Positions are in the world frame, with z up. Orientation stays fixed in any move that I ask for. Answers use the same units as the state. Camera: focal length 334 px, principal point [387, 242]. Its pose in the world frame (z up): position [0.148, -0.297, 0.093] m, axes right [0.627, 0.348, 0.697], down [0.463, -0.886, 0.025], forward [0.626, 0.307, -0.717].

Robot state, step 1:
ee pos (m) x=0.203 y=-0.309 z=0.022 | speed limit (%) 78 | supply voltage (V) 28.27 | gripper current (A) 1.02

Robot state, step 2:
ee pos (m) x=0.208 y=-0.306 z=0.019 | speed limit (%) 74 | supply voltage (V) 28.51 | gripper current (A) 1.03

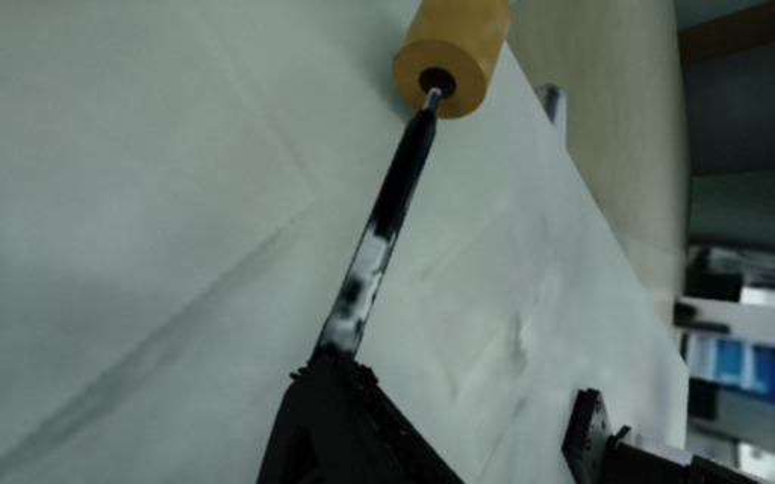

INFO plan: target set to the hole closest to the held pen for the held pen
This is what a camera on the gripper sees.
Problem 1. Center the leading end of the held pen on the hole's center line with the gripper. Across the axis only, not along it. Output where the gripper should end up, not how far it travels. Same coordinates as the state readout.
x=0.209 y=-0.306 z=0.017
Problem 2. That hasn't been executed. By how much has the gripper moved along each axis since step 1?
x=0.005 y=0.003 z=-0.003
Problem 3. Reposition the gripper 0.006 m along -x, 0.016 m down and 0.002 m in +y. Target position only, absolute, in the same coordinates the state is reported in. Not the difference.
x=0.202 y=-0.304 z=0.003
